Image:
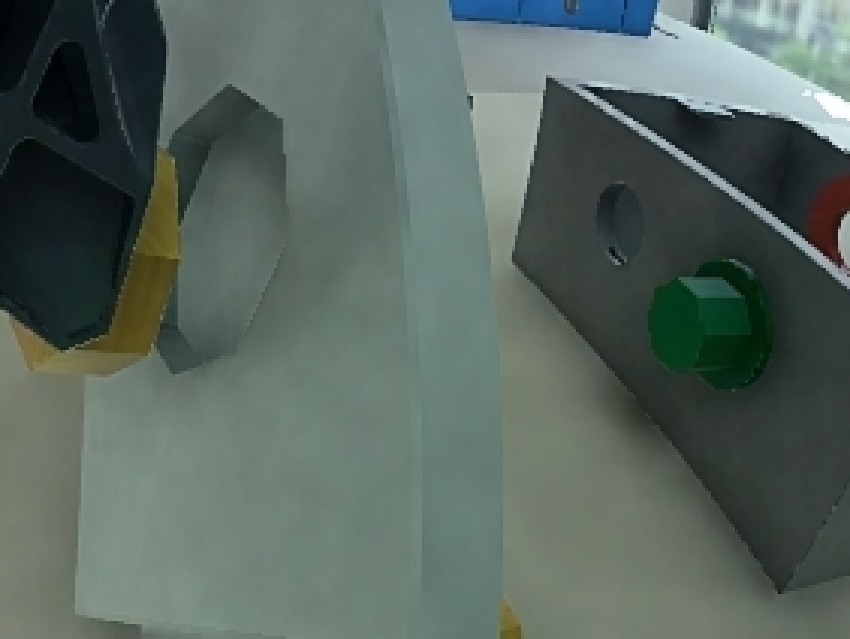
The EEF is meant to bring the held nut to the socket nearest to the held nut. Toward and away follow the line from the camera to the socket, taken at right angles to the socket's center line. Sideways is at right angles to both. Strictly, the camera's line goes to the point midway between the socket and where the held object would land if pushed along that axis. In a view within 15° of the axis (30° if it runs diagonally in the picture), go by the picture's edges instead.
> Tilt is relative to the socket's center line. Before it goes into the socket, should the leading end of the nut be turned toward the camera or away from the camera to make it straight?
away
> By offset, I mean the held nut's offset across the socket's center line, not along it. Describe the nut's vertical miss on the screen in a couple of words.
Too far down
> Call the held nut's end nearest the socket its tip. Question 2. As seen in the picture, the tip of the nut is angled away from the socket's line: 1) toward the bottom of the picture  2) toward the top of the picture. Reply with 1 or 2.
2
